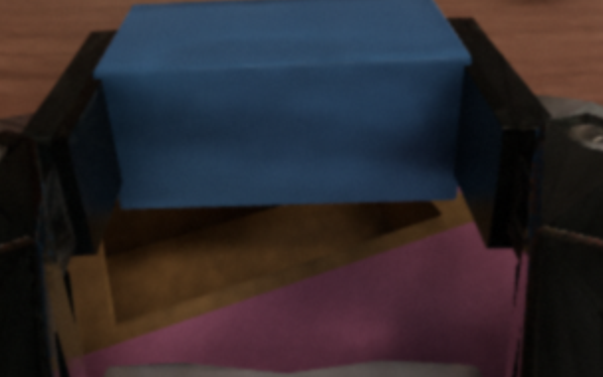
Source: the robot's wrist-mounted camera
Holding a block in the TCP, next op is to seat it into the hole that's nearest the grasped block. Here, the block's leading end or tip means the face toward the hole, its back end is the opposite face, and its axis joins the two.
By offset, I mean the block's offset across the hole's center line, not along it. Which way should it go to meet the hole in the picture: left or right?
Left
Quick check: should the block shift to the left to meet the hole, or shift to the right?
It should shift to the left.
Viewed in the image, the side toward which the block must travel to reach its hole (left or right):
Left
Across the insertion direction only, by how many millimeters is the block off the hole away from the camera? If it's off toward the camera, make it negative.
+2.0 mm
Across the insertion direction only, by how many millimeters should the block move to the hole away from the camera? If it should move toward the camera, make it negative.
-2.0 mm
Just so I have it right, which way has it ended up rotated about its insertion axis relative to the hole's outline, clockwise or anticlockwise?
Clockwise
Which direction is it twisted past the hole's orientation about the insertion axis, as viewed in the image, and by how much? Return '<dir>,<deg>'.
clockwise,22
